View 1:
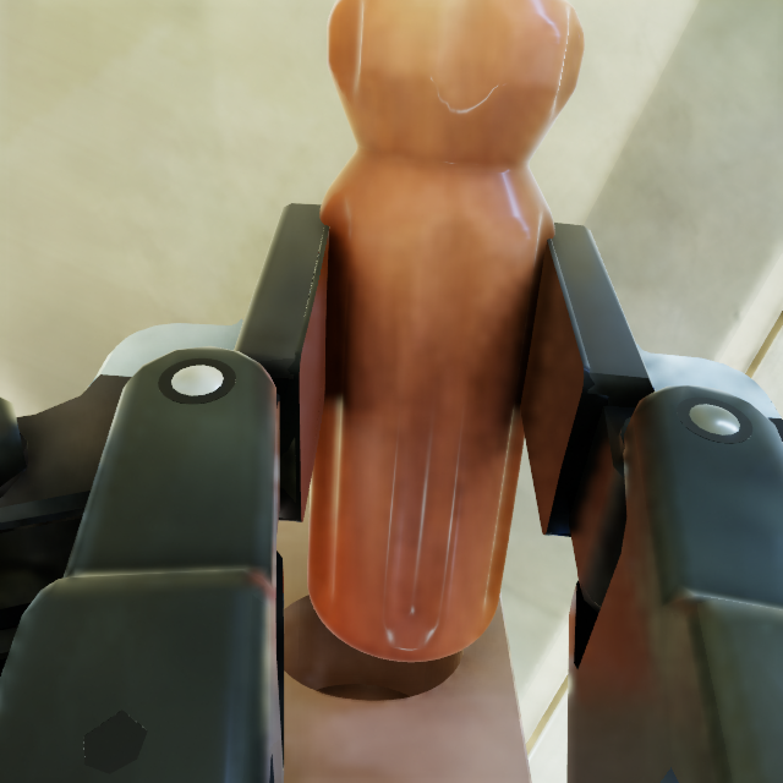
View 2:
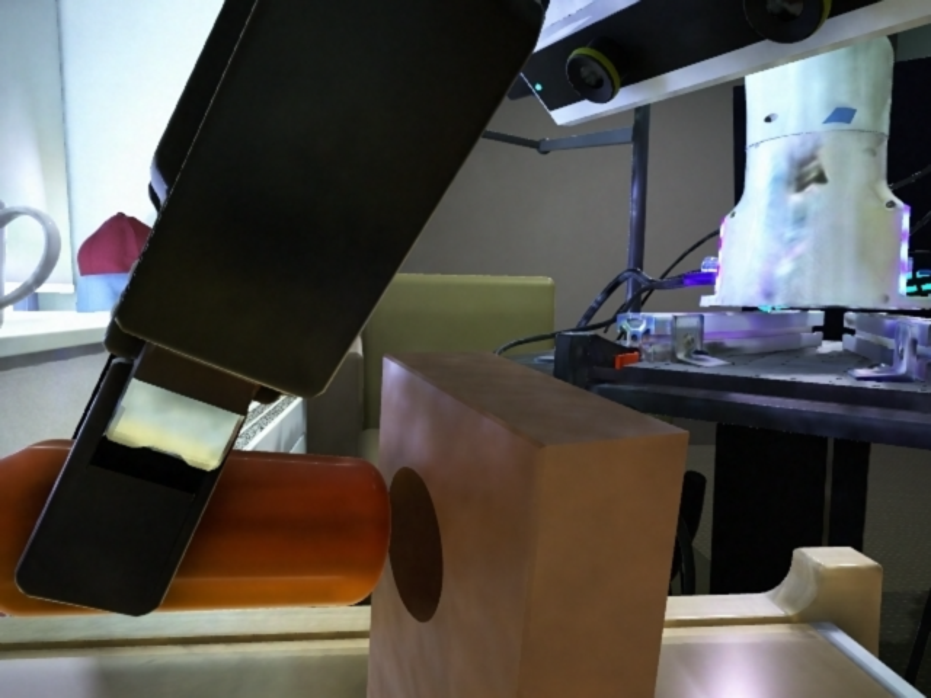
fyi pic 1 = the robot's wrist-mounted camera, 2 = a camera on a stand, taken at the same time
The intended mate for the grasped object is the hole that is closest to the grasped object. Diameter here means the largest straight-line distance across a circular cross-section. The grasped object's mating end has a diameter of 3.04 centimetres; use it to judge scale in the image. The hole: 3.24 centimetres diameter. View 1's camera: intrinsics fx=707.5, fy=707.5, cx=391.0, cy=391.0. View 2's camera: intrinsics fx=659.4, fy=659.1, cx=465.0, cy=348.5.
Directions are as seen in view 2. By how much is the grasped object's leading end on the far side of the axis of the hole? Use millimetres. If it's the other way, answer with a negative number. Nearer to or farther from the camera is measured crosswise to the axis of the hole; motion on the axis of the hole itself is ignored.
4.0
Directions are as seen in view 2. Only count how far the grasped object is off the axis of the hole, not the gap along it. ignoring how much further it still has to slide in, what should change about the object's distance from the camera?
make it closer
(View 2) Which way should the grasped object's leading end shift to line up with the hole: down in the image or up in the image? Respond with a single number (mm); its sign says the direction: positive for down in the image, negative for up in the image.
4.0
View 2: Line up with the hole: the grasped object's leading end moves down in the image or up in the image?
down
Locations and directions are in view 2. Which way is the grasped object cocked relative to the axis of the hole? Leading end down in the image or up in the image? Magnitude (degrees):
9° down
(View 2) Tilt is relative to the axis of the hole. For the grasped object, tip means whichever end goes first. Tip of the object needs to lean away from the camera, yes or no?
No
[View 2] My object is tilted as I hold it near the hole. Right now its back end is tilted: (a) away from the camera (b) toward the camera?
b
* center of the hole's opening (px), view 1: (366,636)
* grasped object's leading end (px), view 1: (401,605)
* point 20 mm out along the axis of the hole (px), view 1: (373,525)
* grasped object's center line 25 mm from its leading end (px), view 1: (414,471)
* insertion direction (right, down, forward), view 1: [-0.07, 0.97, 0.25]
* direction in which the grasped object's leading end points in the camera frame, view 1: [-0.07, 0.91, 0.40]
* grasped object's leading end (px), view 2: (371,529)
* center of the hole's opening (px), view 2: (411,542)
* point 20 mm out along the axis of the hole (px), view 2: (319,557)
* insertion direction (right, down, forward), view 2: [0.89, -0.02, 0.45]
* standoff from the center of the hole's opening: 7.2 mm
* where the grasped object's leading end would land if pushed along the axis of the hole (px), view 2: (403,524)
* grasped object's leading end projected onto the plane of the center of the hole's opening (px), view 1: (398,645)
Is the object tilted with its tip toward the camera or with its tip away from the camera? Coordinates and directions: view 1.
It's tilted 9° with its tip away from the camera.
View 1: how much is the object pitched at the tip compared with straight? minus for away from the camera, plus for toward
-9°
